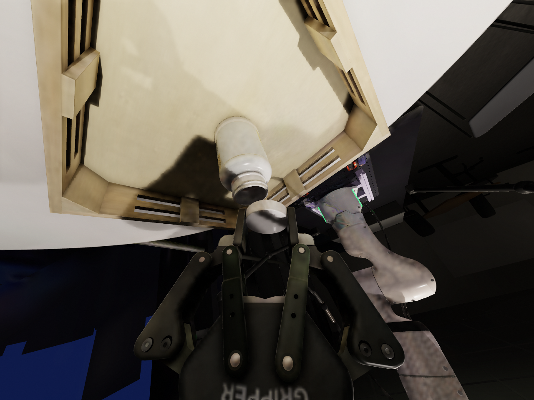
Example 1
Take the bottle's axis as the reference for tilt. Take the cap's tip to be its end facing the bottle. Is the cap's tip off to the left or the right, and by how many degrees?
The right, 14.1°

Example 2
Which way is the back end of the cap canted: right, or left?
It's canted left.

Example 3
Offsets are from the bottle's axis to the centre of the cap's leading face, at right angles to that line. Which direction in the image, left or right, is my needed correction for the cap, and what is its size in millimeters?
Left, 10.4 mm

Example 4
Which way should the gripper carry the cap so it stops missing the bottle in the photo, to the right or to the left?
It should carry it to the left.

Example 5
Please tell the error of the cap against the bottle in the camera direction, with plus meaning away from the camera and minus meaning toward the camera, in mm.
+5.6 mm

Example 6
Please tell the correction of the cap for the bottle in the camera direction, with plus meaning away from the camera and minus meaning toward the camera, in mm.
-5.6 mm

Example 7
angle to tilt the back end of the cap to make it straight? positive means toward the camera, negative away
-11.5°
